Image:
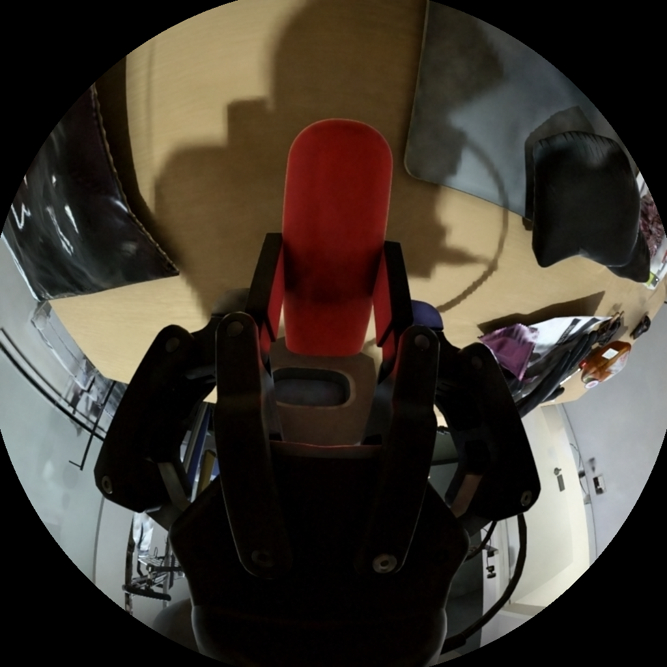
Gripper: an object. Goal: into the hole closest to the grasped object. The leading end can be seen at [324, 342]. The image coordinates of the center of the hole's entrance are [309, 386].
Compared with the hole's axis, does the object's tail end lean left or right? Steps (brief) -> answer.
Leading end at [324, 342]
50 mm back along its center line: [330, 262]
If it were straight, that would be at [339, 262]
The difference has a component of 8.9 px left
At about 2.44 px/mm, that's 8.9 / 2.44 = 3.6 mm
Its tail end leans asin(3.6 / 50) = 4° that way, so its leading end points right
Answer: Left

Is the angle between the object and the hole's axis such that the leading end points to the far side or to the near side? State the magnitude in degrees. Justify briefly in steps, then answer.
Leading end at [324, 342]
50 mm back along its center line: [330, 262]
If it were straight, that would be at [339, 262]
The difference has a component of 1.2 px to the near side
At about 1.17 px/mm, that's 1.2 / 1.17 = 1.0 mm
Its tail end leans asin(1.0 / 50) = 1° that way, so its leading end points to the far side
Answer: 1° to the far side

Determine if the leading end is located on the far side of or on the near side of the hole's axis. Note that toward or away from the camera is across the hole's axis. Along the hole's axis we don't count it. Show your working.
Leading end at [324, 342], hole at [309, 386]
Gap along the axis ≈ 20.7 mm
Pushed straight in, it lands at [320, 364]
Its miss has a component of 23.7 px to the far side
Scale that way ≈ 1.4 px/mm
Offset = 23.7 / 1.4 = 16.9 mm
Answer: Far side

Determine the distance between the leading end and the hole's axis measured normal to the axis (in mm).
17.5
